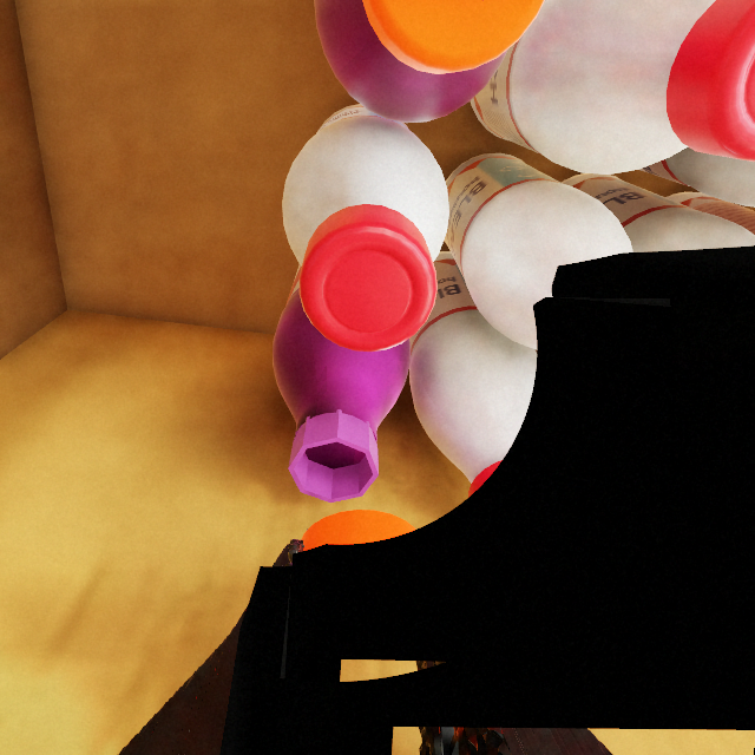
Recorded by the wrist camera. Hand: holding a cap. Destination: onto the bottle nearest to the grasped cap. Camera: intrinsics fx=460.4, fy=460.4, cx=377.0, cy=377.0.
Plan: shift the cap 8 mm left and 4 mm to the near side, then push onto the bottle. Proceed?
Yes. It's already straight, so go ahead.

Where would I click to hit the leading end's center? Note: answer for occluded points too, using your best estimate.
[361, 551]

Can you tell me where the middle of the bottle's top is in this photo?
[333, 471]

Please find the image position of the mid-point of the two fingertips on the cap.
[360, 561]

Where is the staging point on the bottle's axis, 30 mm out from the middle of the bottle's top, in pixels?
[326, 568]

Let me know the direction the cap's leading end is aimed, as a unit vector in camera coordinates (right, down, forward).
[-0.02, -0.56, 0.83]

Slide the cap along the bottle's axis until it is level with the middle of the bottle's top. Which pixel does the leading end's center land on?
[361, 483]
